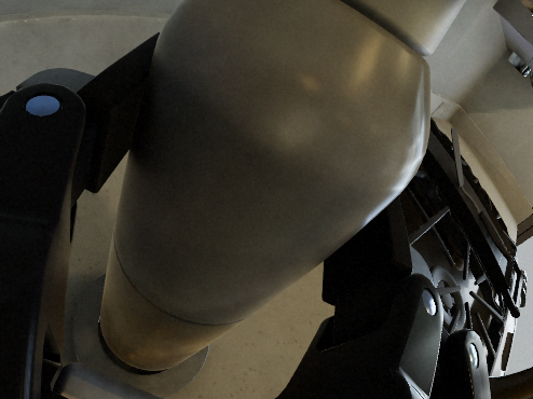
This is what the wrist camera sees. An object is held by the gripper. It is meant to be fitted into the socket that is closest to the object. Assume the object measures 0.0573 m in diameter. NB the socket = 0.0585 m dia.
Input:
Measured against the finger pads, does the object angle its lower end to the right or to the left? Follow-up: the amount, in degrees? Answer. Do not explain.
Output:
right, 2 degrees
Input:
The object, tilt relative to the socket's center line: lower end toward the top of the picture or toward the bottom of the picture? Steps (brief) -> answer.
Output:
Lower end at [150, 321]
50 mm back along its center line: [173, 286]
If it were straight, that would be at [174, 292]
The difference has a component of 5.6 px toward the top of the picture
At about 2.2 px/mm, that's 5.6 / 2.2 = 2.5 mm
Its tail end leans asin(2.5 / 50) = 3° that way, so its lower end points toward the bottom of the picture
Answer: down
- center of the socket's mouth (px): [144, 329]
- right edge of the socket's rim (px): [188, 333]
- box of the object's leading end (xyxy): [100, 275, 198, 370]
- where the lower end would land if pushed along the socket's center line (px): [143, 330]
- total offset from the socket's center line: 0.8 mm
